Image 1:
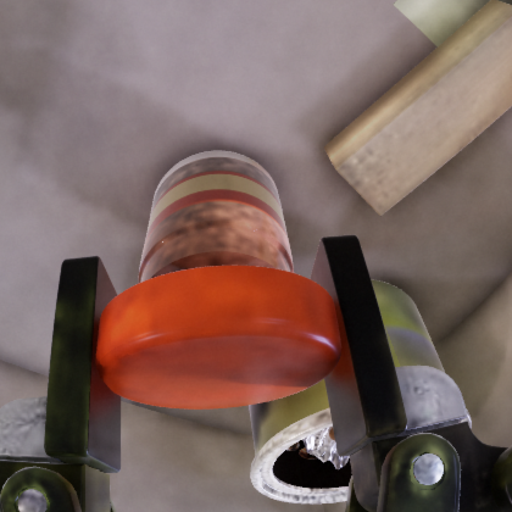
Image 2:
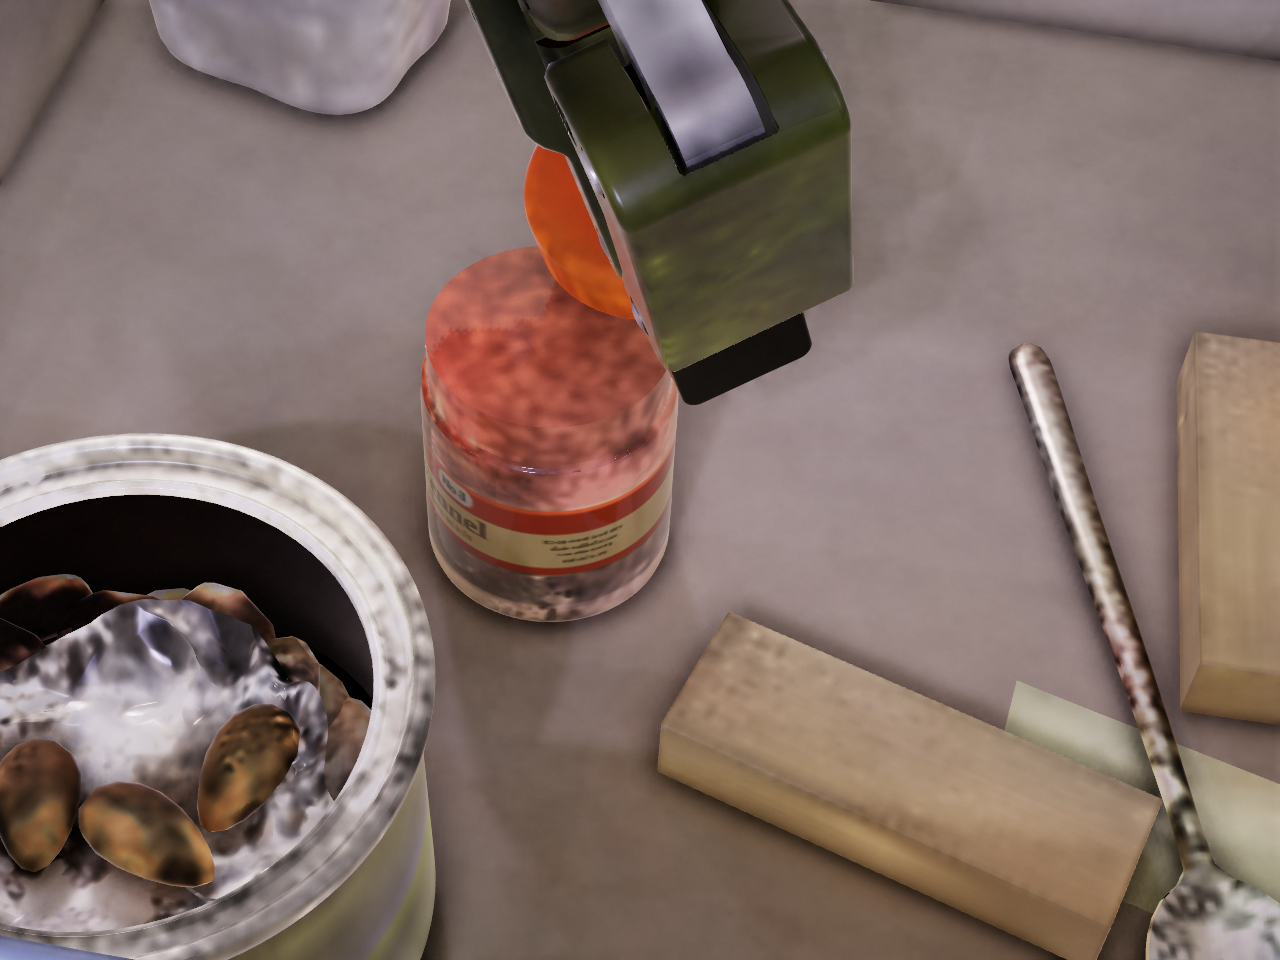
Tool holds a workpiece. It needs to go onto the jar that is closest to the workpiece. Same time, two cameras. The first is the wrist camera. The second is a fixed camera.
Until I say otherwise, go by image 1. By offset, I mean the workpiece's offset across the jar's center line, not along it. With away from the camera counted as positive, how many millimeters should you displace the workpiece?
19.9 mm
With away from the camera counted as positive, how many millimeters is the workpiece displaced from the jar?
-19.9 mm
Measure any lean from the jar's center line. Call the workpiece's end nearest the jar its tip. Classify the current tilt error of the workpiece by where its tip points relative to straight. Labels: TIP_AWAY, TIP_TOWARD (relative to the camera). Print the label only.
TIP_TOWARD
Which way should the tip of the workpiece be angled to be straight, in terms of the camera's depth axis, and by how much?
Away from the camera, 17°
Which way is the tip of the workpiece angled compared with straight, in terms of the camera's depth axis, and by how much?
Toward the camera, 17°
